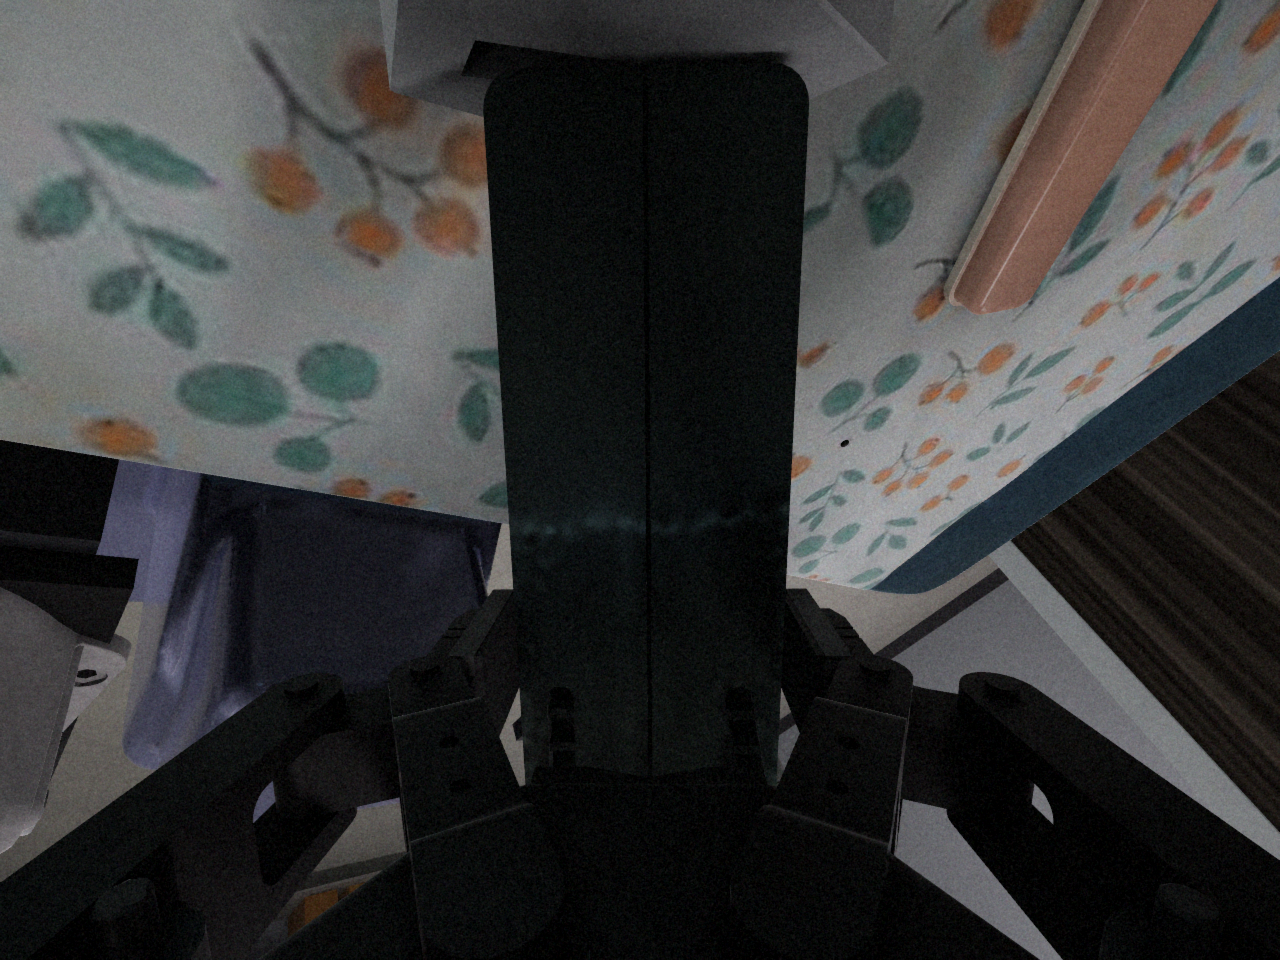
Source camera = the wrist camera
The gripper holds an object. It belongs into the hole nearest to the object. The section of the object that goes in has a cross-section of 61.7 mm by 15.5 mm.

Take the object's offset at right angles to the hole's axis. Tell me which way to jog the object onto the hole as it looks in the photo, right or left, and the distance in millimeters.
Left, 3.7 millimeters

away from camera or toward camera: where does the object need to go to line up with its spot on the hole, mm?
away from camera, 7.1 mm

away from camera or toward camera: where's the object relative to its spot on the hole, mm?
toward camera, 7.1 mm

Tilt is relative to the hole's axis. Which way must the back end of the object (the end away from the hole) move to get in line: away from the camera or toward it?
Away from the camera

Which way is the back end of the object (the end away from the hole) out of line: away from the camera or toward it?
Toward it

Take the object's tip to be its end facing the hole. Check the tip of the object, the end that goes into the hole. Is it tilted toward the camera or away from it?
Away from it

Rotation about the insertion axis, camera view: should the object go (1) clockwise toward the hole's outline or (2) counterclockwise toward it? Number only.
1
